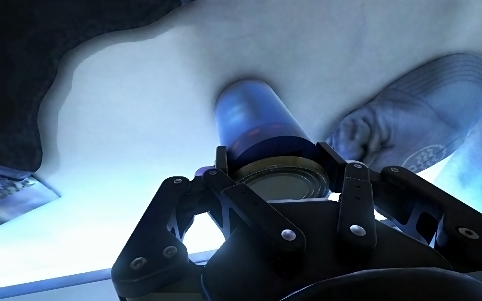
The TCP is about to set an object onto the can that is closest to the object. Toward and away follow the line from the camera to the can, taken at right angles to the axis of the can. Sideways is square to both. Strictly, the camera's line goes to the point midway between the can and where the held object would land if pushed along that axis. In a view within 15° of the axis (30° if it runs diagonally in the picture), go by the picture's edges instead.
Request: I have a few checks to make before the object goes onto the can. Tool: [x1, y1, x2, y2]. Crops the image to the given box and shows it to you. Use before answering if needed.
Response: [180, 100, 350, 270]
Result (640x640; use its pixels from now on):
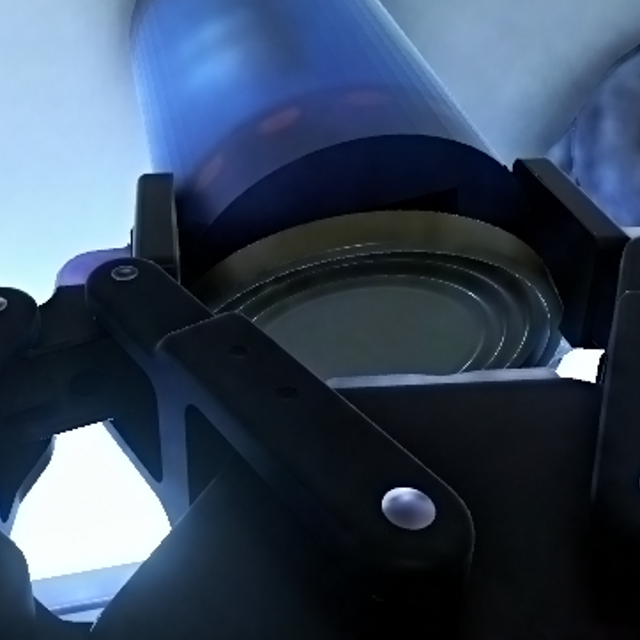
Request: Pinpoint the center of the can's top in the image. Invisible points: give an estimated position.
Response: (359,288)
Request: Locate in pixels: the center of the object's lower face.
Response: (357,336)
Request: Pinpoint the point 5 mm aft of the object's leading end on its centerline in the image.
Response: (361,359)
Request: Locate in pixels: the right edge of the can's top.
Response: (534,218)
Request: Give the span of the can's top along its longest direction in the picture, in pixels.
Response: 370 px
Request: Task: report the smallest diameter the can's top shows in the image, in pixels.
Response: 245 px
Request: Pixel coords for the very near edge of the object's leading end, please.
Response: (302,223)
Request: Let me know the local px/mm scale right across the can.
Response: 5.1
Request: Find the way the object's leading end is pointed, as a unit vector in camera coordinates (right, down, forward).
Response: [-0.07, -0.73, 0.68]
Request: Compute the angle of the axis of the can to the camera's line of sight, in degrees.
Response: 49 degrees
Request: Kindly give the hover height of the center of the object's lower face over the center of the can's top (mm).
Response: 8 mm
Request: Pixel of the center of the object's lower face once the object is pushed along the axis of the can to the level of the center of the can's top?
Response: (345,307)
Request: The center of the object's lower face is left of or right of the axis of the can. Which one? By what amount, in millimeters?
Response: left, 4 mm
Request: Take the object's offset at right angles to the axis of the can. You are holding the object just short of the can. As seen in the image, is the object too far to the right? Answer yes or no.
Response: No
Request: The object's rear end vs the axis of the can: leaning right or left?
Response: left
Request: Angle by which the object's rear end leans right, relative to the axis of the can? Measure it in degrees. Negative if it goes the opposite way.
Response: -9
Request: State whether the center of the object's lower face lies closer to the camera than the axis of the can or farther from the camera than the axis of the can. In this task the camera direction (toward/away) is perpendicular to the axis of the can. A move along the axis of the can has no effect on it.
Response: farther
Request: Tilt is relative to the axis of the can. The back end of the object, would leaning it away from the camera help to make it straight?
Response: No
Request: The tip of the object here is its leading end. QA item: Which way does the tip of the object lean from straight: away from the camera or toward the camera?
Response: The tip leans 6° toward the camera.
